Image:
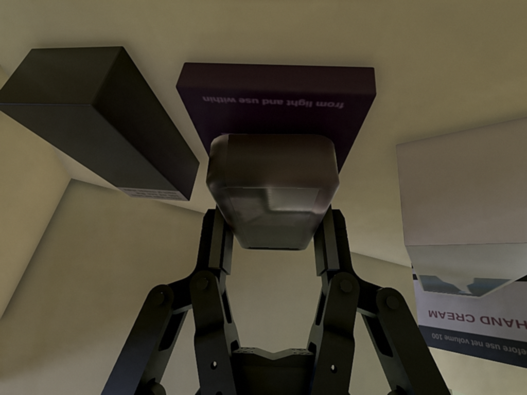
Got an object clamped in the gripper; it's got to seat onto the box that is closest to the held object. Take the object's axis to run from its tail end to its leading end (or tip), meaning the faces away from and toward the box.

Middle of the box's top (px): (273, 189)
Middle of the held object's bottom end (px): (273, 193)
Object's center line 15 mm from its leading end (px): (272, 219)
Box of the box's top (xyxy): [169, 85, 379, 228]
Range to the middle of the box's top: 13.8 cm
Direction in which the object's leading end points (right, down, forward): [0.03, -0.91, 0.42]
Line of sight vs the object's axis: 64 degrees
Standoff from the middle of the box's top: 5.7 mm
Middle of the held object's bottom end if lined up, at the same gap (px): (272, 198)
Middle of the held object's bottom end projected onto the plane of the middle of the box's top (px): (274, 184)
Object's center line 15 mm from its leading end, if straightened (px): (270, 219)
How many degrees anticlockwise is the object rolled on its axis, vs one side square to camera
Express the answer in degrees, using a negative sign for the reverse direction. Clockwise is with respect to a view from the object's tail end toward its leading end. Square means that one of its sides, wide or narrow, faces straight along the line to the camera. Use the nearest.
0
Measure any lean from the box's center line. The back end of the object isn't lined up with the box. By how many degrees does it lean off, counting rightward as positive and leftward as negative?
+5°
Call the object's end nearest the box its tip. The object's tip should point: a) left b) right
b
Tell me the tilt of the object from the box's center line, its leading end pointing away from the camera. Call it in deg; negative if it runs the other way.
2
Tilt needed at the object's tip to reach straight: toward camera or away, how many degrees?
Toward, 2°
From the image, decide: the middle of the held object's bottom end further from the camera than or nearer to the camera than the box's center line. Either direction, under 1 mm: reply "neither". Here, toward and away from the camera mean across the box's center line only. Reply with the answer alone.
Nearer
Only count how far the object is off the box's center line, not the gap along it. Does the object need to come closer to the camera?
No.
